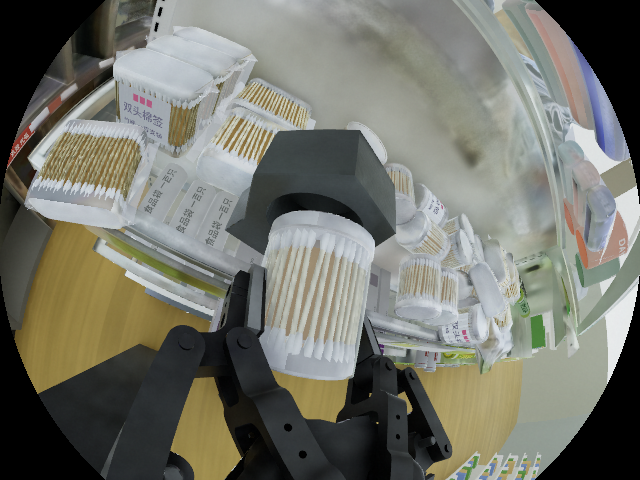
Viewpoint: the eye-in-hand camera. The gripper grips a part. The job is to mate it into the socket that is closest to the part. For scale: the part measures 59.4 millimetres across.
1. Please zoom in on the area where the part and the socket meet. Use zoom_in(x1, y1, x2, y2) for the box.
zoom_in(200, 140, 460, 400)
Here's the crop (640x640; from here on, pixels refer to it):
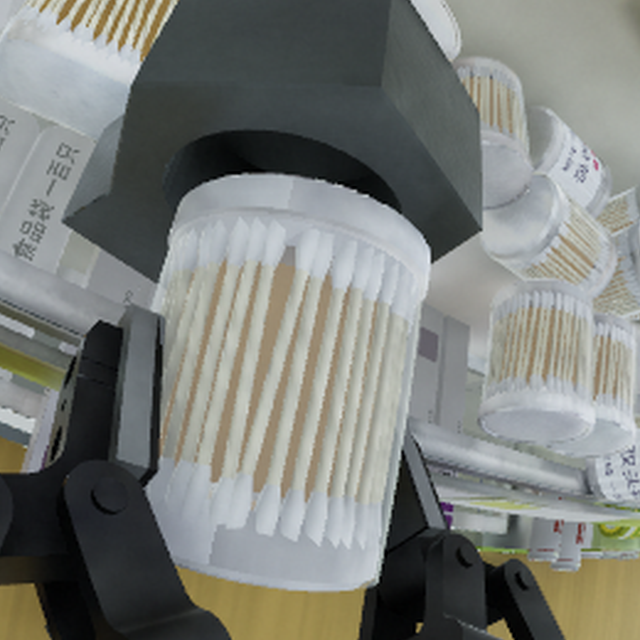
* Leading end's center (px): (302, 244)
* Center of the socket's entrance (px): (280, 214)
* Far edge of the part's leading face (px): (289, 287)
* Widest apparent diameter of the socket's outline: 246 px
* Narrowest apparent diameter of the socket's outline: 136 px
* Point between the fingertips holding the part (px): (257, 394)
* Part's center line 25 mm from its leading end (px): (280, 346)
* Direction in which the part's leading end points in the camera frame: [0.19, -0.88, 0.42]
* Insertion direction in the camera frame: [0.18, -0.85, 0.49]
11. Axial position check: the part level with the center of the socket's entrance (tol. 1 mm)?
No
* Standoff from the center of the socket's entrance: 8.6 mm
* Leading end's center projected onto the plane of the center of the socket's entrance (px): (308, 213)
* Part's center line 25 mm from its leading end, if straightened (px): (281, 344)
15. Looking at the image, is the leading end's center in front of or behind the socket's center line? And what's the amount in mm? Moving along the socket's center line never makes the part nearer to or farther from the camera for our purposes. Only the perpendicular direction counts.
In front, 2.9 mm
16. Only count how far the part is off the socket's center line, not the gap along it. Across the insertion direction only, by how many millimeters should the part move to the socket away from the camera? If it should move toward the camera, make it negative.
+2.9 mm
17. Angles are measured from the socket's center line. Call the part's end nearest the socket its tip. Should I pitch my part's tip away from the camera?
Yes.
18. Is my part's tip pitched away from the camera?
No.
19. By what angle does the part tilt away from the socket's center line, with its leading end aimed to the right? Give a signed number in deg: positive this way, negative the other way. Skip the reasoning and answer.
0
